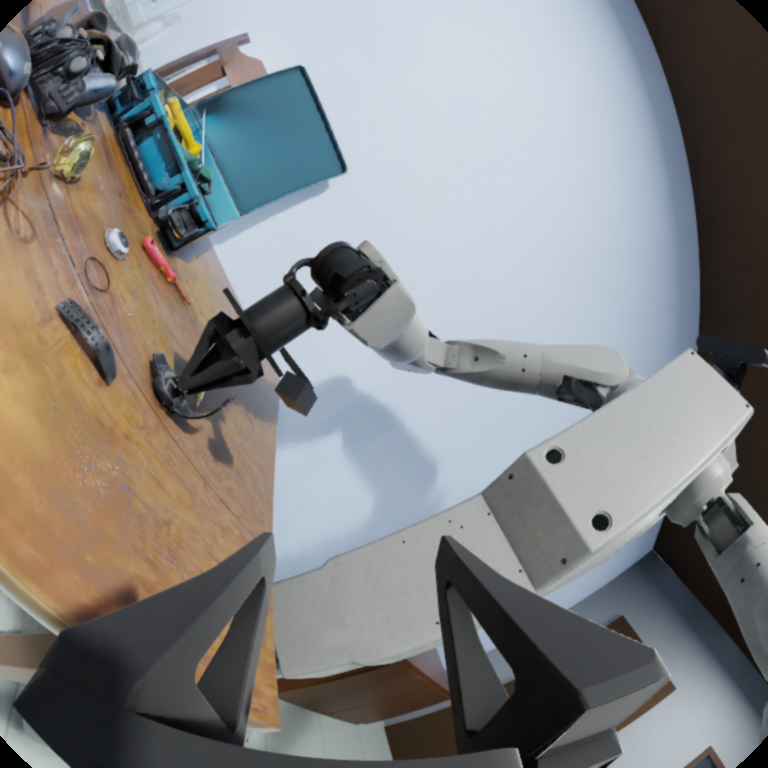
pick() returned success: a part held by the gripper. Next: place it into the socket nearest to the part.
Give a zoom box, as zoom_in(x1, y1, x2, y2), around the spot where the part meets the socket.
zoom_in(130, 350, 230, 450)
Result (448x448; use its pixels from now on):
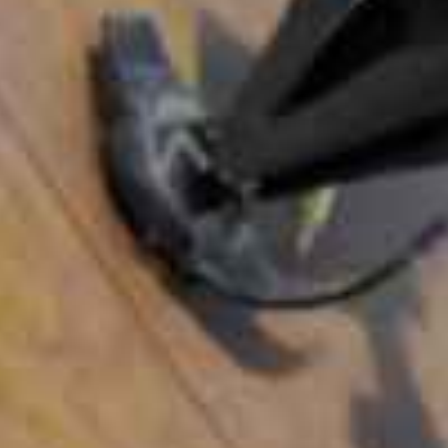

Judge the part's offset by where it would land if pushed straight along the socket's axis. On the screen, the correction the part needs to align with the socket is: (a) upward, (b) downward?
(a) upward

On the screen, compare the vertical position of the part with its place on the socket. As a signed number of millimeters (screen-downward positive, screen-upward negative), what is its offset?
+4.2 mm

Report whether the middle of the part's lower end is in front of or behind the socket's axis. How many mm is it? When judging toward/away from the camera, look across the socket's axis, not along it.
Can't tell exactly from this view: somewhere between 1.0 mm in front and 9.0 mm behind. I'd look again from closer, or from another side.

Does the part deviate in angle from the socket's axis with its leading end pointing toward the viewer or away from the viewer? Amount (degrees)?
toward, 8°
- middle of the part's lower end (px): [229, 167]
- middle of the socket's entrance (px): [197, 164]
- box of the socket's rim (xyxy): [153, 96, 240, 232]
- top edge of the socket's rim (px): [165, 97]
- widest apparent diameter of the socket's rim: 147 px
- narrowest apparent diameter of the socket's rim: 67 px
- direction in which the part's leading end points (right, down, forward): [-0.88, 0.44, -0.17]
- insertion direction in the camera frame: [-0.91, 0.41, -0.04]
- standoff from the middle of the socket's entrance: 7.5 mm
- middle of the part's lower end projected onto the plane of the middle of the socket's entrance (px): [205, 179]
